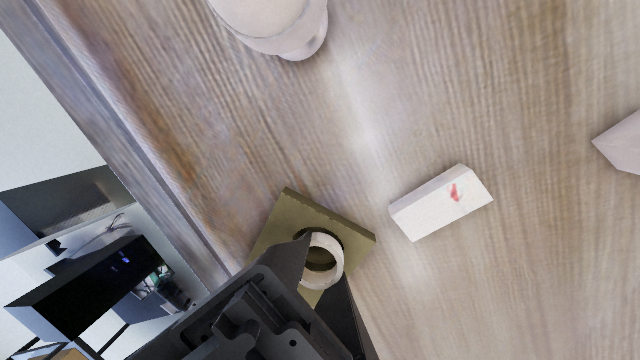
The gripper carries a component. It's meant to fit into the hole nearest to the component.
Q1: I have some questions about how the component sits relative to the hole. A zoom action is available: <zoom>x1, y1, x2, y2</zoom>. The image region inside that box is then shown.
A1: <zoom>260, 200, 360, 300</zoom>
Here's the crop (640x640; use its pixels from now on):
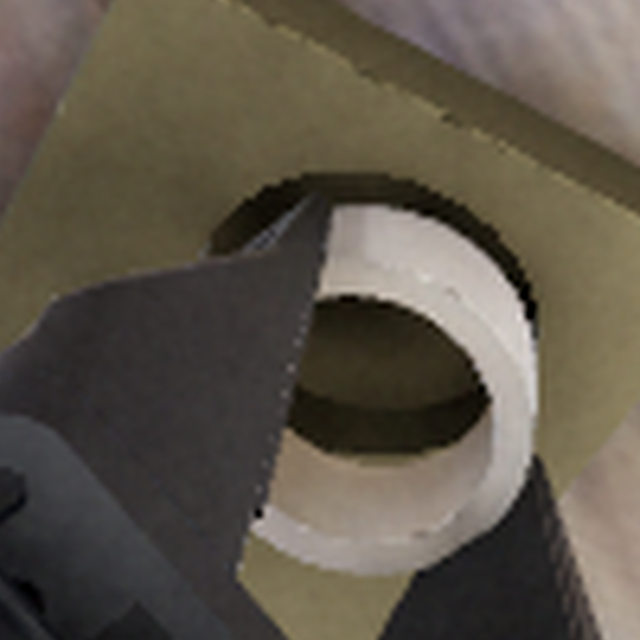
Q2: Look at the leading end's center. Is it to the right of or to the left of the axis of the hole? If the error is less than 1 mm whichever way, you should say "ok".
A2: right
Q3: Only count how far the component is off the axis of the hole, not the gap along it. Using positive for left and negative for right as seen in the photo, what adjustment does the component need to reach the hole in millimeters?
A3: +2 mm
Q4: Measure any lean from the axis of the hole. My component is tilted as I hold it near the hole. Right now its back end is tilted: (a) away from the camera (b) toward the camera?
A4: b
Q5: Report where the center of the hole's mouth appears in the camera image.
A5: (362, 320)
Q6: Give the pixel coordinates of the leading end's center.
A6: (373, 353)
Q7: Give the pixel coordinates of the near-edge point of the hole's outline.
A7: (392, 175)
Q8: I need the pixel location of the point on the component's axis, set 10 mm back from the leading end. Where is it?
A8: (363, 397)
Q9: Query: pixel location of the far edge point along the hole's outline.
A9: (336, 451)
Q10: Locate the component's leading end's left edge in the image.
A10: (218, 316)
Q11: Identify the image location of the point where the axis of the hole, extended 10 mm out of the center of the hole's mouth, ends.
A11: (351, 373)
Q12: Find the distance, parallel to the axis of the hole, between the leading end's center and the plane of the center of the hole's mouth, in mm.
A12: 4 mm
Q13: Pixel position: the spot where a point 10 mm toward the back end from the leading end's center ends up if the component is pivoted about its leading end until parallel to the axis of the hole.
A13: (362, 409)
